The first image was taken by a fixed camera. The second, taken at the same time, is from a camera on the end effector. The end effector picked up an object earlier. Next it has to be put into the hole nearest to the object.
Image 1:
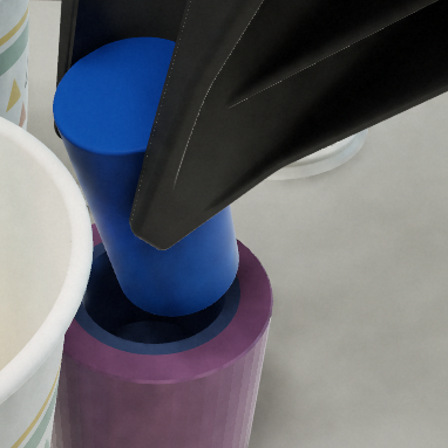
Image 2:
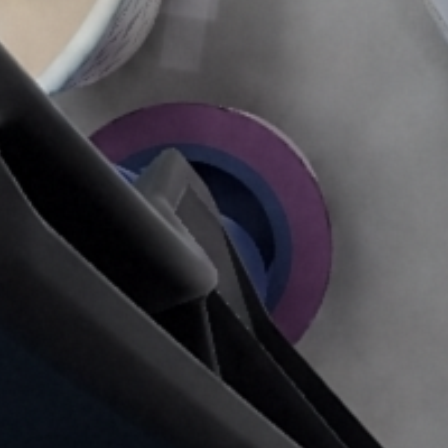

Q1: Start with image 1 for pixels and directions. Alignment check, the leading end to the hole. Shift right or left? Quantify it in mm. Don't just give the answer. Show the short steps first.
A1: Leading end at (177, 263), hole at (153, 288)
Gap along the axis ≈ 5.6 mm
Pushed straight in, it lands at (176, 280)
Its miss has a component of 22.5 px right
Scale that way ≈ 4.08 px/mm
Offset = 22.5 / 4.08 = 5.5 mm
Final answer: Left, 5.5 mm

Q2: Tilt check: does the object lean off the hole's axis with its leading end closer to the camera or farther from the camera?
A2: Farther

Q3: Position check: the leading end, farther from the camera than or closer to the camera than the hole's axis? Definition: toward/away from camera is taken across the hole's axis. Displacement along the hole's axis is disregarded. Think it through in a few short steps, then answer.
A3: Leading end at (177, 263), hole at (153, 288)
Gap along the axis ≈ 5.6 mm
Pushed straight in, it lands at (176, 280)
Its miss has a component of 9.2 px farther from the camera
Scale that way ≈ 2.87 px/mm
Offset = 9.2 / 2.87 = 3.2 mm
Final answer: Farther
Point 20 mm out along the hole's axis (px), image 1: (155, 226)
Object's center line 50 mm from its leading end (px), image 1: (139, 124)
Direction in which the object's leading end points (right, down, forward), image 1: [0.17, 0.53, 0.83]
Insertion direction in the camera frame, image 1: [-0.03, 0.72, 0.69]
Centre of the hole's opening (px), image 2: (182, 250)
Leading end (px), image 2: (189, 285)
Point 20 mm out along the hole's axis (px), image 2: (168, 265)
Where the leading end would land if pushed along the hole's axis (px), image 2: (193, 280)

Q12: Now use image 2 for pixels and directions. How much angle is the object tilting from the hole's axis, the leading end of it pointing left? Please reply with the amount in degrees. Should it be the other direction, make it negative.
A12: -11

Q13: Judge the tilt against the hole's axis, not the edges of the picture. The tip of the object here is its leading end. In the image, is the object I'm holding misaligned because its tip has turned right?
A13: Yes
